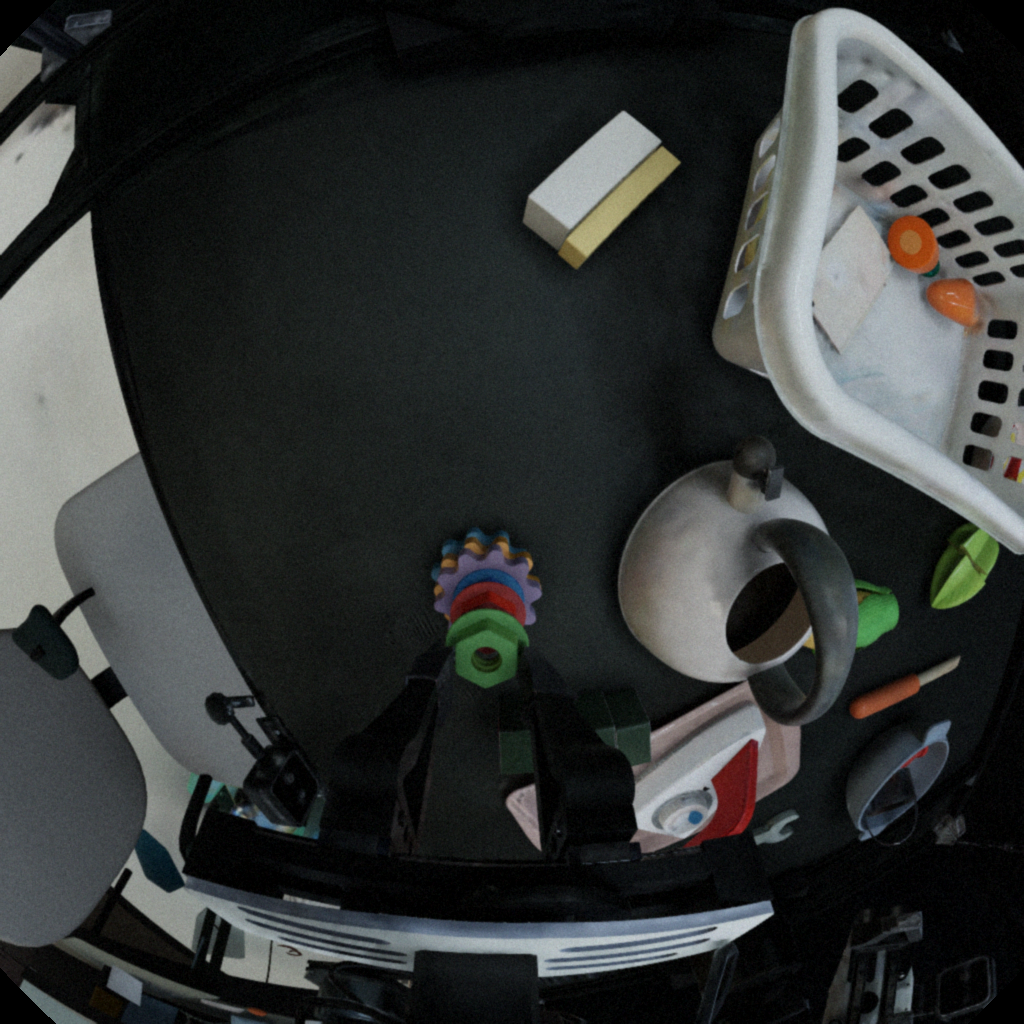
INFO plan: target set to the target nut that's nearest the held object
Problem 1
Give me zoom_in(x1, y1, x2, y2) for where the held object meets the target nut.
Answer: zoom_in(430, 580, 550, 700)
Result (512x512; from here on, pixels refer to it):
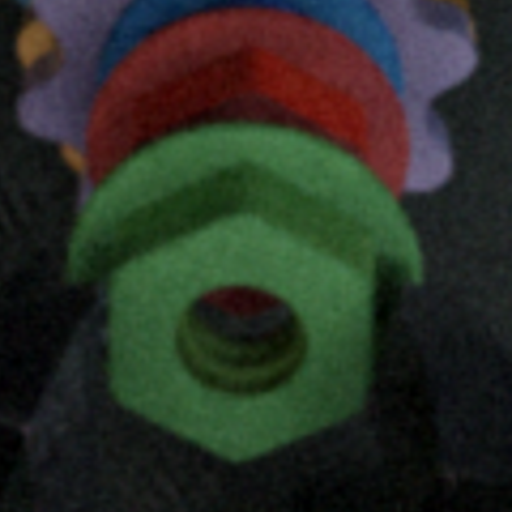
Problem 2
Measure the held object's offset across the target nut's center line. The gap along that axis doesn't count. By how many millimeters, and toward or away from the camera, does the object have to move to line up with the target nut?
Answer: 1.8 mm toward the camera.
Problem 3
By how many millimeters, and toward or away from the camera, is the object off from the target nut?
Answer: 1.8 mm away from the camera.
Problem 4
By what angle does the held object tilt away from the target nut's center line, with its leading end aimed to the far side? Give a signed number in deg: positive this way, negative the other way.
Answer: 2
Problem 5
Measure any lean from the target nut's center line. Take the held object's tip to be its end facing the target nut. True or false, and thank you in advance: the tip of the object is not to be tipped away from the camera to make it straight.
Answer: True
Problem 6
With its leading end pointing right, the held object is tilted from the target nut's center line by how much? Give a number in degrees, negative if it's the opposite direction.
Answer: 2
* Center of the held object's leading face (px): [243, 274]
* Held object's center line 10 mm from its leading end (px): [240, 327]
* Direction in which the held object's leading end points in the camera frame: [-0.02, -0.23, 0.97]
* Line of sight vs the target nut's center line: 30°
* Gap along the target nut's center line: 9.8 mm
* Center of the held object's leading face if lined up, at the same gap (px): [248, 259]
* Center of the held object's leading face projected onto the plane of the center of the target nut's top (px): [243, 225]
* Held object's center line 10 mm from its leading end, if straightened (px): [243, 330]
